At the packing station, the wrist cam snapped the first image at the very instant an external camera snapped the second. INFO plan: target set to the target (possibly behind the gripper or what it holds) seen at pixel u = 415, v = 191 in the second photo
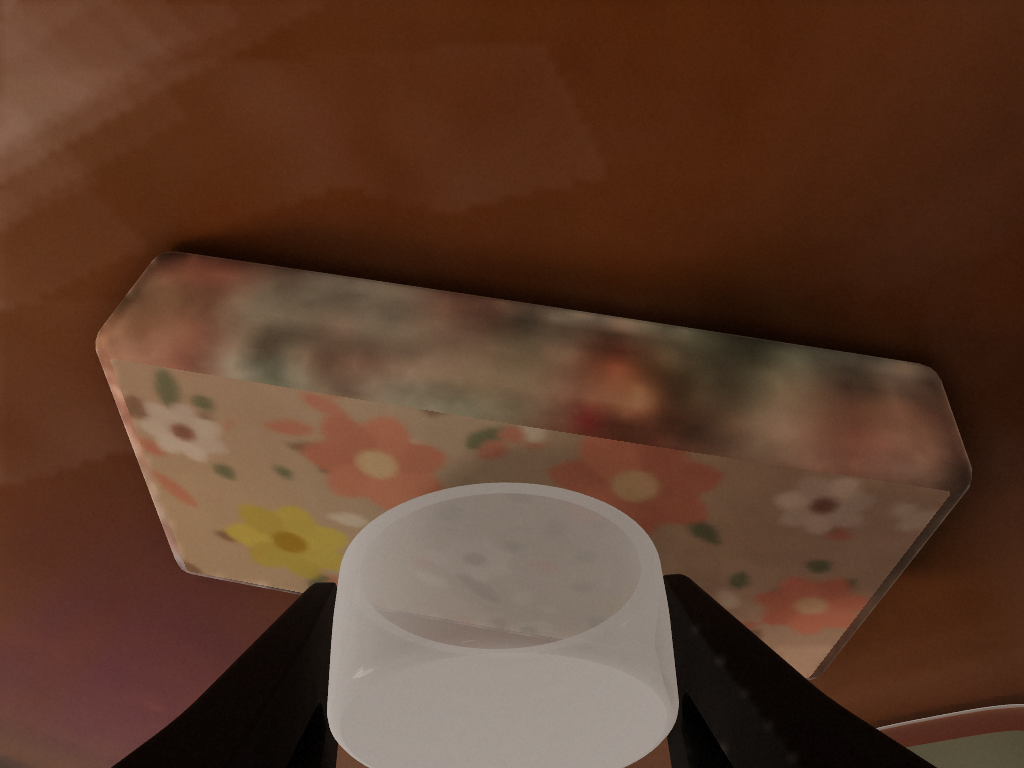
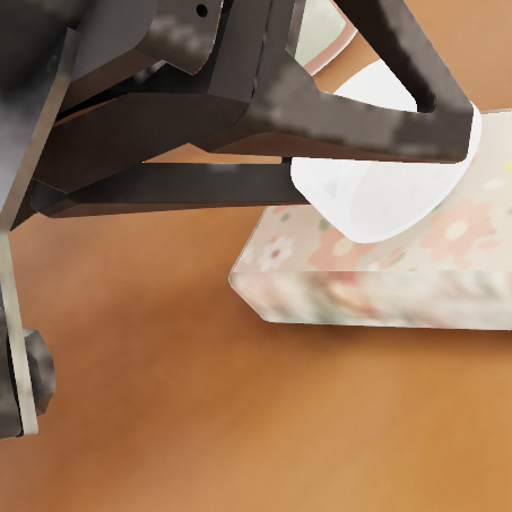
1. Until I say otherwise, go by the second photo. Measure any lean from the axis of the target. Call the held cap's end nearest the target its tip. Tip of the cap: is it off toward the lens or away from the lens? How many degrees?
Toward the lens, 6°

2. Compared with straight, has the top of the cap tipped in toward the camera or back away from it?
It has tipped 6 degrees back away from the camera.

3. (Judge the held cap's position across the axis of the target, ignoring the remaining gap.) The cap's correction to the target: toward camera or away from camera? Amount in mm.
Toward camera, 1 mm.

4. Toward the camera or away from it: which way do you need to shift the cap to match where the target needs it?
Toward

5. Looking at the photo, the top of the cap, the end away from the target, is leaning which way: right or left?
left

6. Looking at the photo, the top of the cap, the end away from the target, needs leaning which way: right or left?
right
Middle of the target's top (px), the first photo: (507, 543)
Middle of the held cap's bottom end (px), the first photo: (500, 580)
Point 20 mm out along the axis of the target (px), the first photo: (485, 679)
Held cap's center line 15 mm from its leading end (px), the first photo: (503, 684)
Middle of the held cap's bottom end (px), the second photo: (409, 172)
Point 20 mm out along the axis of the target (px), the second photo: (371, 139)
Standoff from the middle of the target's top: 0.5 cm
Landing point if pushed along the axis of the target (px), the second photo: (419, 183)
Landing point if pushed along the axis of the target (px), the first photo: (505, 552)
